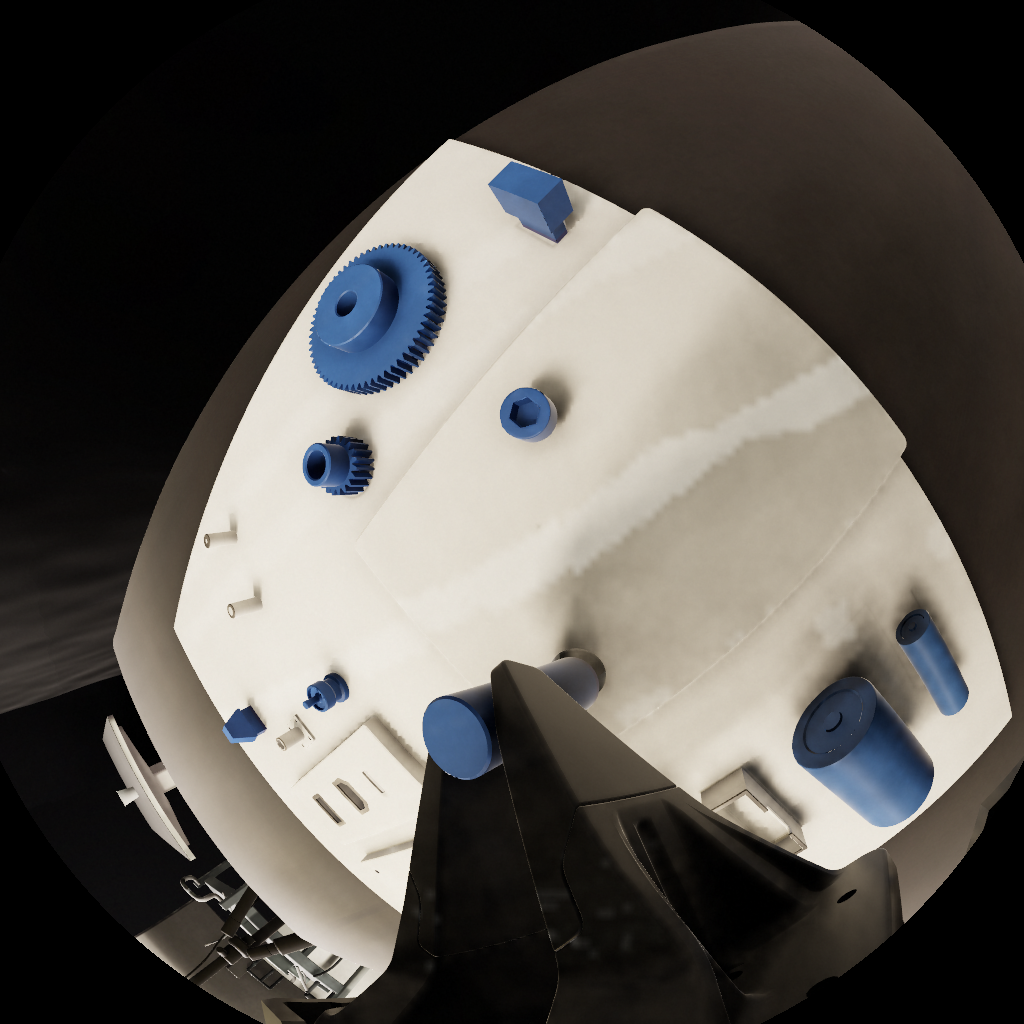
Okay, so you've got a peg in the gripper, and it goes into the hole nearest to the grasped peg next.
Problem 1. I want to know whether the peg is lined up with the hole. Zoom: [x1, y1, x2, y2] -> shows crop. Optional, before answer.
[360, 540, 710, 890]
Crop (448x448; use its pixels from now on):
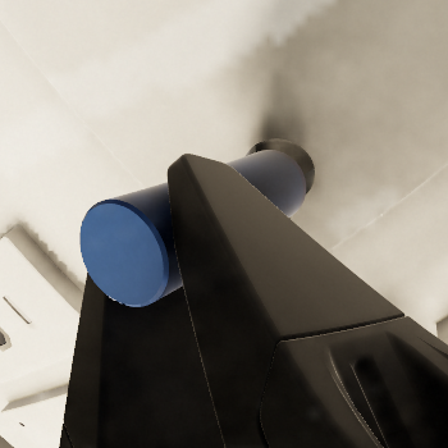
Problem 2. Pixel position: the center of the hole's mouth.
(277, 172)
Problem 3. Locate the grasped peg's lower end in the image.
(272, 185)
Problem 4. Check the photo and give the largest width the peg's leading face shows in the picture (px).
72
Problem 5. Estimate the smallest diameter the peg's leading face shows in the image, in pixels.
66
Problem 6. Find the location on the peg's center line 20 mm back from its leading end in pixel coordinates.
(226, 208)
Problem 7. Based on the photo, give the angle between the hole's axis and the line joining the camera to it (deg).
29
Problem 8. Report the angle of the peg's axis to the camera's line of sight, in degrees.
28
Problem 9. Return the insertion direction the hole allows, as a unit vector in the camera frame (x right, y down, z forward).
[0.33, -0.06, 0.94]
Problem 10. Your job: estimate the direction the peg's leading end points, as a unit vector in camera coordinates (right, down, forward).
[0.55, 0.17, 0.82]
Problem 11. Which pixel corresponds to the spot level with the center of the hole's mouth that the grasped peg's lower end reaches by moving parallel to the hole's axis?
(278, 171)
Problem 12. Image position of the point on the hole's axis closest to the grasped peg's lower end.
(271, 186)
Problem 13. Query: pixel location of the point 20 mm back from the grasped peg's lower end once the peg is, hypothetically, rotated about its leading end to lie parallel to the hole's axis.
(250, 235)
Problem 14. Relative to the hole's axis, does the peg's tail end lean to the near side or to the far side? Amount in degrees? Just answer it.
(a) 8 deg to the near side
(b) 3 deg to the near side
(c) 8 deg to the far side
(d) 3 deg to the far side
a
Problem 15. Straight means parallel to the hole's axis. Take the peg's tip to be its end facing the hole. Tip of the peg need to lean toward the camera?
Yes
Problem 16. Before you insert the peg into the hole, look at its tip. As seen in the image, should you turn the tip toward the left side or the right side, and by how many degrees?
The left side, 18 degrees
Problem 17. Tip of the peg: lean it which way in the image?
Left
